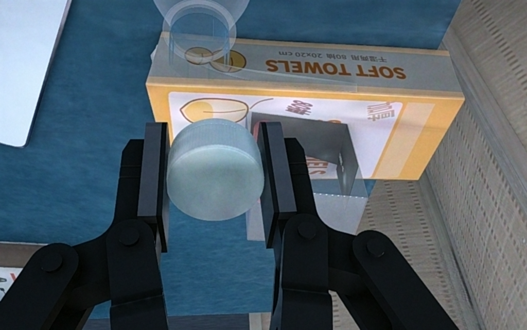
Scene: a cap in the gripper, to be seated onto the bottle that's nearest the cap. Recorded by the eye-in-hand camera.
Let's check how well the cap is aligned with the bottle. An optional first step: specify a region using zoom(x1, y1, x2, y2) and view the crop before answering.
zoom(80, 0, 360, 280)
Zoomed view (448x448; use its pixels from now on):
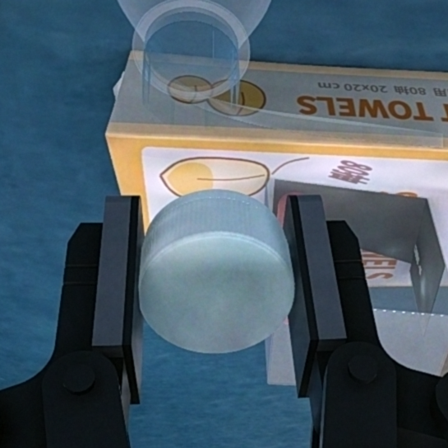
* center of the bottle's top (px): (190,93)
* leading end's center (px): (215,249)
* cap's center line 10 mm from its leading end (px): (216,278)
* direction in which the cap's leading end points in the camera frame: [-0.11, -0.60, 0.79]
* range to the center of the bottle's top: 19.3 cm
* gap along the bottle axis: 48.9 mm
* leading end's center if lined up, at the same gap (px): (187,240)
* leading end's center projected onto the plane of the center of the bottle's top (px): (213,103)
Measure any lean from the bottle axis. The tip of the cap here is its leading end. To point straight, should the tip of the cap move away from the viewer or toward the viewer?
toward
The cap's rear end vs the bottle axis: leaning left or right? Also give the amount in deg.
1° right
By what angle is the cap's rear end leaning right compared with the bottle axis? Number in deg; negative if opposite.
1
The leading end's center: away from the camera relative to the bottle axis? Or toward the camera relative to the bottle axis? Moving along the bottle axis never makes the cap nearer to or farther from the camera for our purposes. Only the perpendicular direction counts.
away
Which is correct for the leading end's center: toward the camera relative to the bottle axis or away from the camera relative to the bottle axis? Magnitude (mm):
2.9 mm away
